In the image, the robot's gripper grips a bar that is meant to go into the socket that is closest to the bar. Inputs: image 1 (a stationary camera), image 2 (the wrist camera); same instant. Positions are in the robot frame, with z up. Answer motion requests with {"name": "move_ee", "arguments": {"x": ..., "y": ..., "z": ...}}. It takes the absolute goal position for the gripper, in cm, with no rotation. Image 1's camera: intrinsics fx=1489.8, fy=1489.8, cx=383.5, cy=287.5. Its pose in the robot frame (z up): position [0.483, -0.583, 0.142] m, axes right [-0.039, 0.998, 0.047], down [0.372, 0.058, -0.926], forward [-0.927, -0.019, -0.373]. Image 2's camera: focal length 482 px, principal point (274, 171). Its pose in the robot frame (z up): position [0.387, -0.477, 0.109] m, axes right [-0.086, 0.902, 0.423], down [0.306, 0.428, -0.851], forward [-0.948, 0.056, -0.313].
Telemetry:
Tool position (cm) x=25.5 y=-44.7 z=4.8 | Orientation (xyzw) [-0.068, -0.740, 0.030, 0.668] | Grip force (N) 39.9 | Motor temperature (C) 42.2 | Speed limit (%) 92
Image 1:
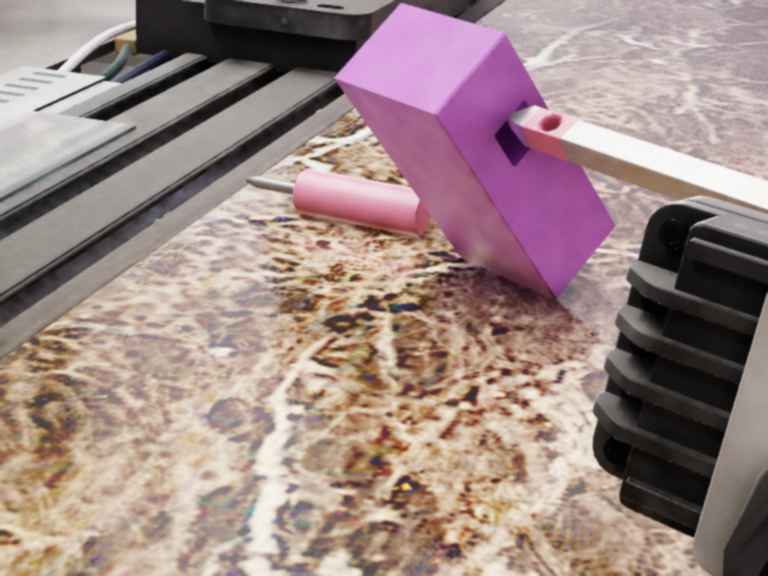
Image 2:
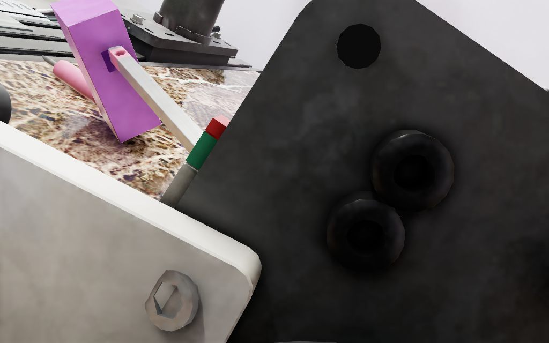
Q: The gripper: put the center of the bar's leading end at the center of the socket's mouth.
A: {"name": "move_ee", "arguments": {"x": 25.3, "y": -44.5, "z": 4.4}}

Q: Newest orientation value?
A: [-0.068, -0.740, 0.030, 0.668]
